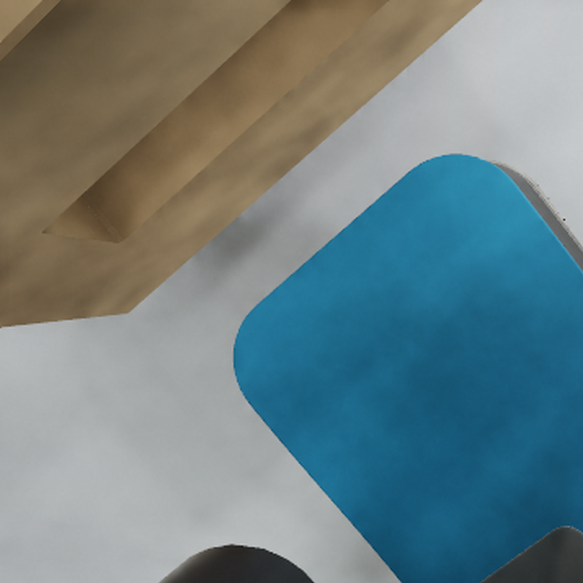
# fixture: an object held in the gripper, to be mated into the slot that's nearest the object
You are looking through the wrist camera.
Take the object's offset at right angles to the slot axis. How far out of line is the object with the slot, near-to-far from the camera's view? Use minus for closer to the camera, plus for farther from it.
+7.4 mm
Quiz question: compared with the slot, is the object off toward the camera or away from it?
Away from it
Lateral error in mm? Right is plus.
3.2 mm
